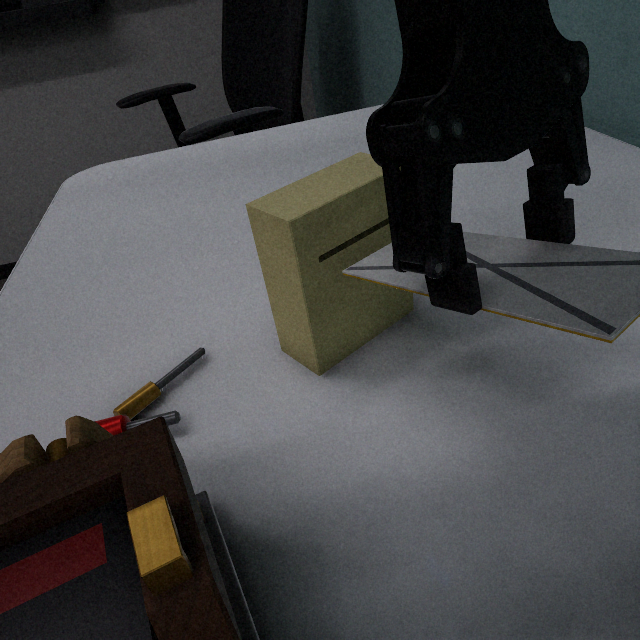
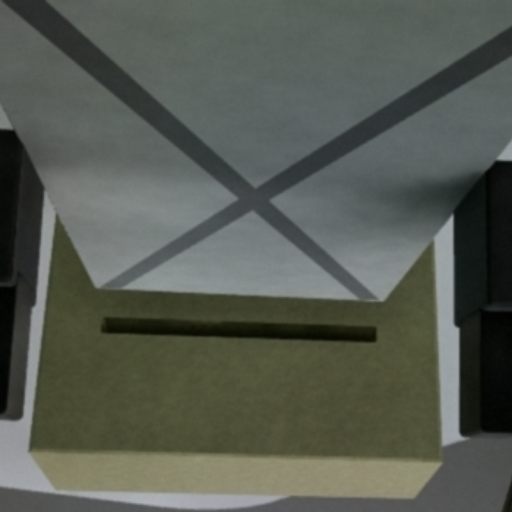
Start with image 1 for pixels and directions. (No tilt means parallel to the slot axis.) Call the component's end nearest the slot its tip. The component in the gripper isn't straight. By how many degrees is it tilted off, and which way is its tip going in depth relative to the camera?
7.5°, tip away from the camera
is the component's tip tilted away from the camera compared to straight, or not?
yes
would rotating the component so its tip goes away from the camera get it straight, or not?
no
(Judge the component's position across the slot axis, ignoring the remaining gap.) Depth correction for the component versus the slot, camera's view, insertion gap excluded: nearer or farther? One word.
nearer
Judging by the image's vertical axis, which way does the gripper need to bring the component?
Up
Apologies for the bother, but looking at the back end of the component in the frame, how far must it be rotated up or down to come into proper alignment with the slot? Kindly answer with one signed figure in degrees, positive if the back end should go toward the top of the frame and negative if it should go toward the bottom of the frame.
-7.5°
